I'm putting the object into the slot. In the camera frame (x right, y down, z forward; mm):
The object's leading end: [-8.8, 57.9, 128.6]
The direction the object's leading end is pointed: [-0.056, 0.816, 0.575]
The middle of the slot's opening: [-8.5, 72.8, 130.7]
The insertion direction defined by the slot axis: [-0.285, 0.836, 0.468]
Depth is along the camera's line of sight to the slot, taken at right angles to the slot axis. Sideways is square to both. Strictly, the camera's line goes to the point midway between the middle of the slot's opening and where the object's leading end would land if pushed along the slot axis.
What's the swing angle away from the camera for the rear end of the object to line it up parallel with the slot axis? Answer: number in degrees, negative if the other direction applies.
+10
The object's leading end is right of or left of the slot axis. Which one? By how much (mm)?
left, 6 mm
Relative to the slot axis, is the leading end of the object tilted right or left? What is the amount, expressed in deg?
right, 11 deg
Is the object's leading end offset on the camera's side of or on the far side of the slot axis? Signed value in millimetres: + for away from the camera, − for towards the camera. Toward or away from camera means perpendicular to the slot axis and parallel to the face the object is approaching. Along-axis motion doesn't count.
+4
